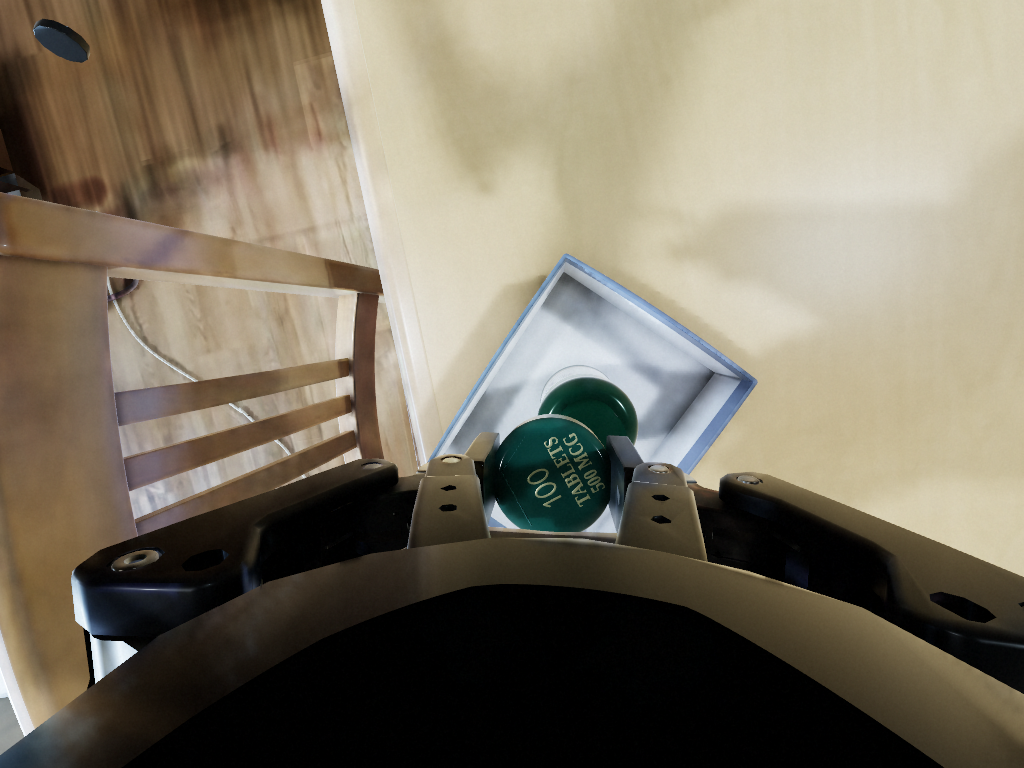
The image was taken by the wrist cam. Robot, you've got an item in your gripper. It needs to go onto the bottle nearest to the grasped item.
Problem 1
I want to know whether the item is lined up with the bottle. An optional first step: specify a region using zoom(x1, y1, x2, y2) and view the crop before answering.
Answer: zoom(450, 320, 680, 550)
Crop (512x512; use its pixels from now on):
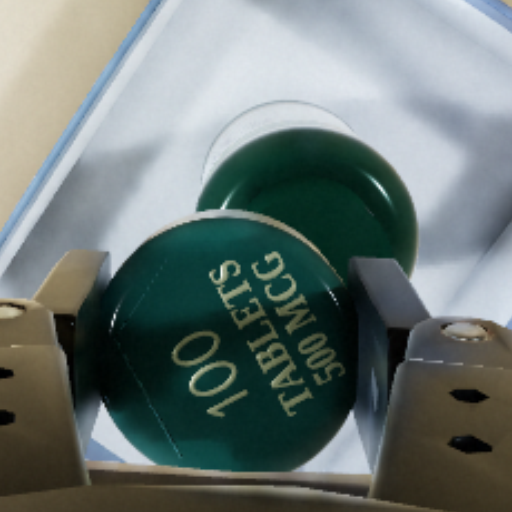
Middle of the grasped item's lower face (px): (226, 328)
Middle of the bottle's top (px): (314, 268)
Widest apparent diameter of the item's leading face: 244 px
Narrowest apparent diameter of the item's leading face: 237 px
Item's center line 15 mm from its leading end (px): (225, 350)
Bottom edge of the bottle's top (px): (312, 344)
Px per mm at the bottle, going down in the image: 4.9
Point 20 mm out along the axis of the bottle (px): (324, 297)
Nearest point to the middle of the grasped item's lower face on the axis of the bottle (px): (332, 323)
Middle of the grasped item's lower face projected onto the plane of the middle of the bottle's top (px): (227, 273)
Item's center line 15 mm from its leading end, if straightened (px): (226, 361)

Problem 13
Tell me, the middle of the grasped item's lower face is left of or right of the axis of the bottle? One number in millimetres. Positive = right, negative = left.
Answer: -17.1

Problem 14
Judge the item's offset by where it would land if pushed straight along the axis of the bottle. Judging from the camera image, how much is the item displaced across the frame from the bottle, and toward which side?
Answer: 17.1 mm toward the left

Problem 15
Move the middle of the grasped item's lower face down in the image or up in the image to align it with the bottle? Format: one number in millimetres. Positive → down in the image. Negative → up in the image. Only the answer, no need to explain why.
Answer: -1.5

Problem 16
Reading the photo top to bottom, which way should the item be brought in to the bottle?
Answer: Toward the top

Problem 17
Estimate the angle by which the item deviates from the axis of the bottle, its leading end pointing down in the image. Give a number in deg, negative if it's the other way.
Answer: 6
